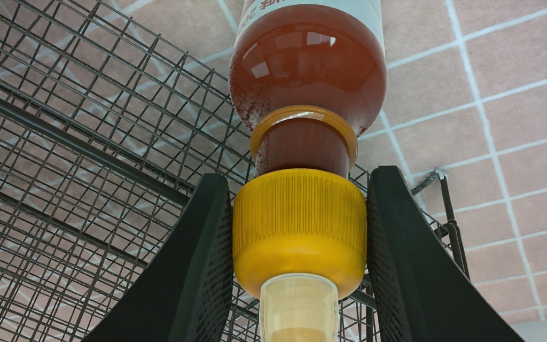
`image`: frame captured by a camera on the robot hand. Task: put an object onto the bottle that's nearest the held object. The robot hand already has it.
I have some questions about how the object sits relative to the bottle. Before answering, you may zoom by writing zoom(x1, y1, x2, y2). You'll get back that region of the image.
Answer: zoom(130, 2, 470, 342)
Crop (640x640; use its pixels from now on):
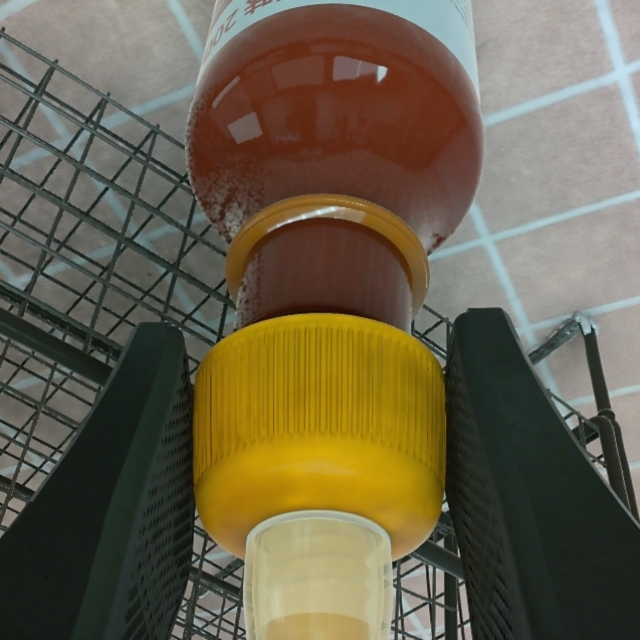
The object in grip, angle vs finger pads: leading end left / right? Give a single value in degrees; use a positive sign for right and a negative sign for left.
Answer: 0
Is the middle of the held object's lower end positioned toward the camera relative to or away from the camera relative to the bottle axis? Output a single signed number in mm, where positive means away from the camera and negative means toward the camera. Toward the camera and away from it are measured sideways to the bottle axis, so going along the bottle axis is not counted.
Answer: -2.0
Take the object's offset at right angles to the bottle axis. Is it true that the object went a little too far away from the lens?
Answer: No
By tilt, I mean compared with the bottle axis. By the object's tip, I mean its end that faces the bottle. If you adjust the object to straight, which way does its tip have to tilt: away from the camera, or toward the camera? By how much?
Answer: Away from the camera, 9 degrees
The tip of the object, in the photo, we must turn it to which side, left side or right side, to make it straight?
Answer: right
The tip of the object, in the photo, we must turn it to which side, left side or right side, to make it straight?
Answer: right
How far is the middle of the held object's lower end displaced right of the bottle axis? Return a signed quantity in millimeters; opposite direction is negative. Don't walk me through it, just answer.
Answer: 0.3
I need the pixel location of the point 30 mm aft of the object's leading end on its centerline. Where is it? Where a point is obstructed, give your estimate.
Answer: (320, 609)
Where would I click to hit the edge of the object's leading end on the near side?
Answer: (326, 310)
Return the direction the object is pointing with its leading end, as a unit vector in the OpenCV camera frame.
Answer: [0.02, -0.80, 0.60]
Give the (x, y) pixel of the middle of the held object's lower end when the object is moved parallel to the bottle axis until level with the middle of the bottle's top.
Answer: (321, 359)
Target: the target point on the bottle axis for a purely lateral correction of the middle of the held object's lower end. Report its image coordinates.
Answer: (316, 396)
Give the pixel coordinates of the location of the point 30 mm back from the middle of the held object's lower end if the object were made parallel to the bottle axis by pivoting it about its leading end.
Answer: (303, 589)
